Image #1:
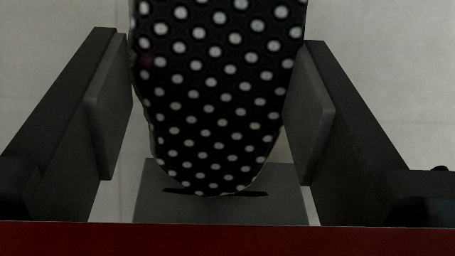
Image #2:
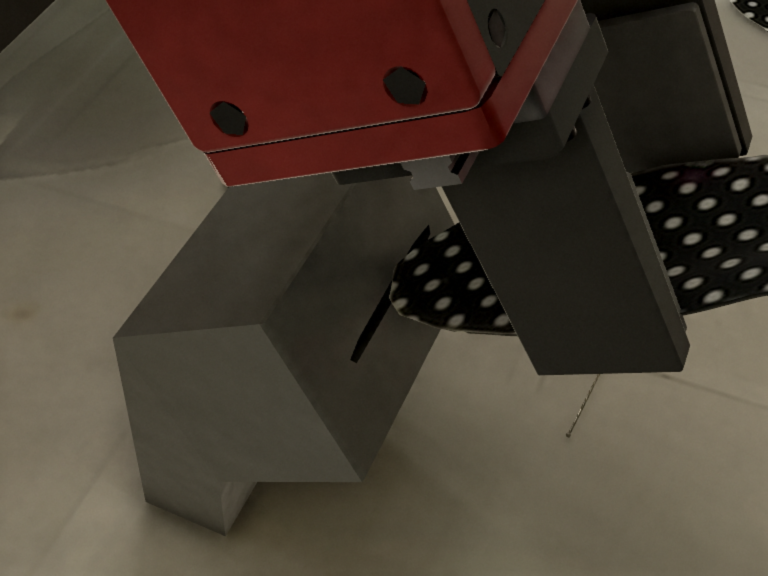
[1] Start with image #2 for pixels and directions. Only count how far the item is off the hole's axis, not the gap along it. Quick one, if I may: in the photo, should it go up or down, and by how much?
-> Down, 3.9 mm
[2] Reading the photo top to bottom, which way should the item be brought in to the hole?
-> Toward the bottom
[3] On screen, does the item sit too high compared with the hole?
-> Yes
